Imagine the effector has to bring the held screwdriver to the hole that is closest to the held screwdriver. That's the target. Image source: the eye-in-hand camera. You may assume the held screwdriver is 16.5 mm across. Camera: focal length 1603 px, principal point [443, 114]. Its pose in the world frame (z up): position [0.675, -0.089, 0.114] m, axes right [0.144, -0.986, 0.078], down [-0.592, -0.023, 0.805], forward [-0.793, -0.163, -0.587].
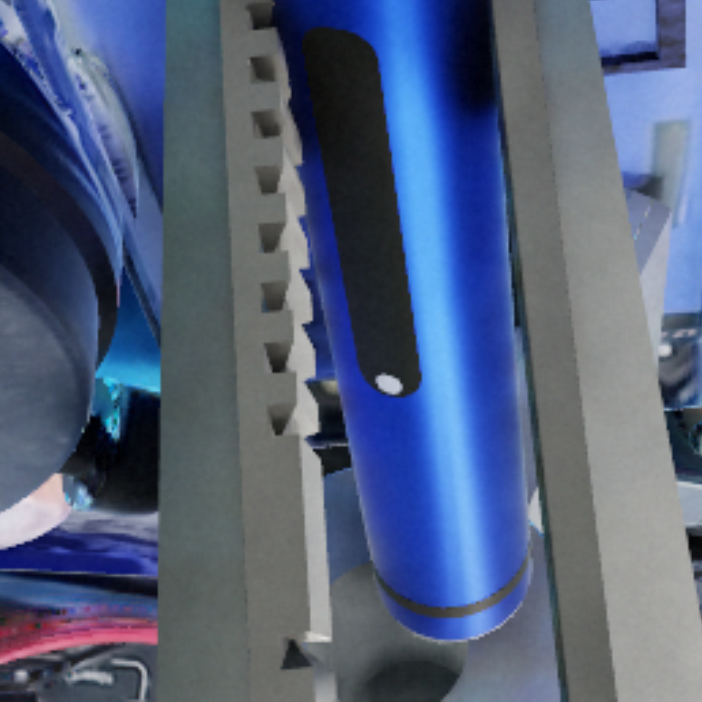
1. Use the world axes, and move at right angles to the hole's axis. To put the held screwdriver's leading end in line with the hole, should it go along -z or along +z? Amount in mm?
4 mm +z
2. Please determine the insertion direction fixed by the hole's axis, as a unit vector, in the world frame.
[-0.98, -0.21, 0.00]
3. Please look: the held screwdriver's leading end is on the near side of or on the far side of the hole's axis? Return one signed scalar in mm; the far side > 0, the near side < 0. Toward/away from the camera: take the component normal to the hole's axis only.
3
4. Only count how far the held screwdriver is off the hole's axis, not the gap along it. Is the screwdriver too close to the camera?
No.
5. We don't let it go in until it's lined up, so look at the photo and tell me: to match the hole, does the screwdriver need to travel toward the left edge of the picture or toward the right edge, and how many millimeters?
Toward the left edge, 8 mm
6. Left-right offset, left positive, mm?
-8 mm
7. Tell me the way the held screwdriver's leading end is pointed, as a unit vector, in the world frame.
[-0.95, -0.20, 0.22]
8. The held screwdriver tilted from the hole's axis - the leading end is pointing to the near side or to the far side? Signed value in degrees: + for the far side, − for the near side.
-13
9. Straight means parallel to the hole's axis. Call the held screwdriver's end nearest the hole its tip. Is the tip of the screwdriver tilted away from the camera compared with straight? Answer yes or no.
no
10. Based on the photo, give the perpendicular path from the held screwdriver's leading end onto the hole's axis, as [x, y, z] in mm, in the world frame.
[-1.6, 7.5, 4.2]
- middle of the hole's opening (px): [387, 638]
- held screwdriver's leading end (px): [454, 578]
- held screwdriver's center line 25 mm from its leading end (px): [435, 431]
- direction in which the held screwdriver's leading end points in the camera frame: [0.08, 0.75, 0.66]
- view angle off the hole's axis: 19°
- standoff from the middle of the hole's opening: 4 mm
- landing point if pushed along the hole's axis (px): [457, 592]
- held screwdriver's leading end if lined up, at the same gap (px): [384, 625]
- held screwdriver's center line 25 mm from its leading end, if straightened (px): [438, 483]
